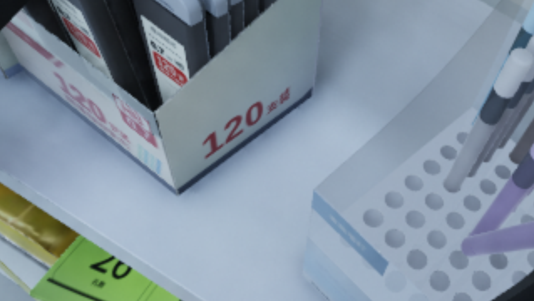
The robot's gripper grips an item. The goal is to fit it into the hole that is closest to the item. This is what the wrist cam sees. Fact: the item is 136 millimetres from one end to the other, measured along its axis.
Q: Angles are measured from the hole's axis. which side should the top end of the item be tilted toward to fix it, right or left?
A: left
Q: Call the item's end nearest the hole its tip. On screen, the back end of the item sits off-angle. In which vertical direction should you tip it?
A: Up
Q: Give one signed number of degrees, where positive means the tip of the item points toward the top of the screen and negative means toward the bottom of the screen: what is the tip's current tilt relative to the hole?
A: 19
